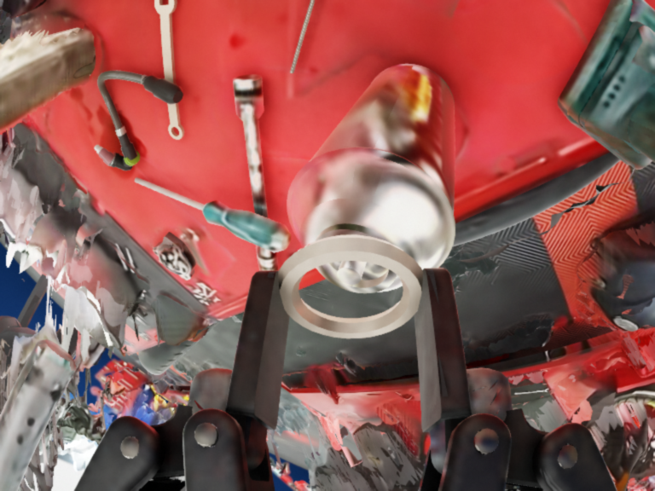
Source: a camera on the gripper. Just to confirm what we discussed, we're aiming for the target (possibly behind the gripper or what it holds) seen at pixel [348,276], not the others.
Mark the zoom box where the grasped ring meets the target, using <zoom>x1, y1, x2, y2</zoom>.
<zoom>210, 160, 460, 410</zoom>
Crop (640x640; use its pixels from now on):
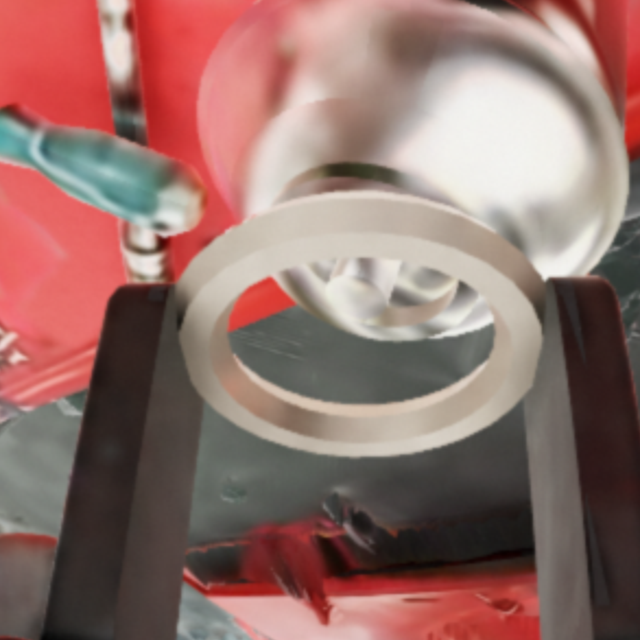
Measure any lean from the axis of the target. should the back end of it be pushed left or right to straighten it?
left
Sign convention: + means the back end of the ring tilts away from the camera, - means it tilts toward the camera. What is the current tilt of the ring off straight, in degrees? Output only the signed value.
-4
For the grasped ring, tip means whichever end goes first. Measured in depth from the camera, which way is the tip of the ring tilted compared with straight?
Away from the camera
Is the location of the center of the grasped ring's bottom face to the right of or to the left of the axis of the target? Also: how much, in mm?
right, 1.6 mm
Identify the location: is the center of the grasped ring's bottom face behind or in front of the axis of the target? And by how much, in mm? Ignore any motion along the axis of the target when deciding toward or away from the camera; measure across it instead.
in front, 10.3 mm
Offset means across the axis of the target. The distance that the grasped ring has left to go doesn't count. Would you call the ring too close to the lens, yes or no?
Yes
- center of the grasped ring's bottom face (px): [361, 322]
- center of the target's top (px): [356, 297]
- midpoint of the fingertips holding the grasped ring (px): [361, 319]
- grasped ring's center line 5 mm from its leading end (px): [360, 359]
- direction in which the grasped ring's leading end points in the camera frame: [0.06, -0.68, 0.73]
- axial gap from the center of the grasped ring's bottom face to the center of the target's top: 11.5 mm
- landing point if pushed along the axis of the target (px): [388, 250]
